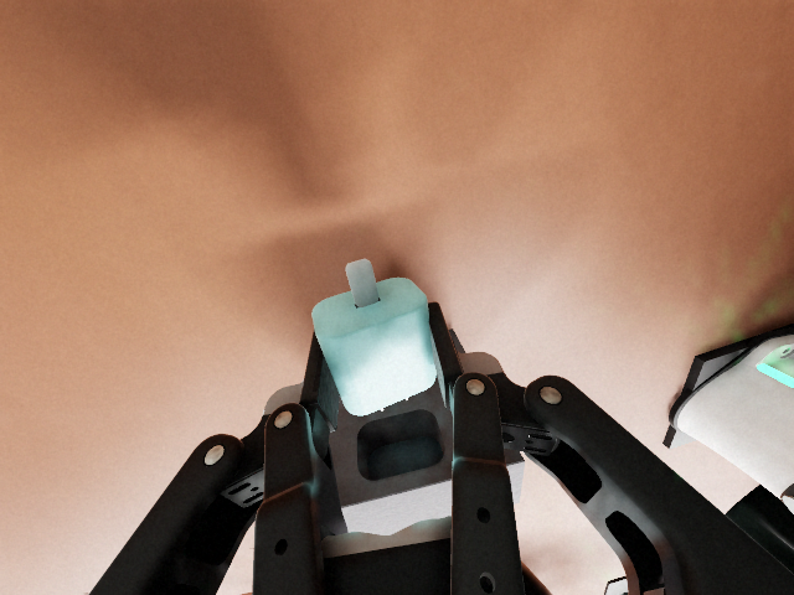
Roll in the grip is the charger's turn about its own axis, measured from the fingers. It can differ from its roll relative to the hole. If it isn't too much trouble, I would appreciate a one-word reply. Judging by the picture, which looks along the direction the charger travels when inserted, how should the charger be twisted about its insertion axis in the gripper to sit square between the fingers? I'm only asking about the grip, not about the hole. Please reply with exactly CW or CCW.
CW

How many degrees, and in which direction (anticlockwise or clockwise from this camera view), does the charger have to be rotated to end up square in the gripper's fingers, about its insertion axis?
16°, clockwise

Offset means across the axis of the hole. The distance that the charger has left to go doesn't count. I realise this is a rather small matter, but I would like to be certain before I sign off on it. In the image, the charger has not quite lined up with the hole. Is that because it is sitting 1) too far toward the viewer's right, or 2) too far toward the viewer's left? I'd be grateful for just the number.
1

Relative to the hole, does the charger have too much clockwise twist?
No.
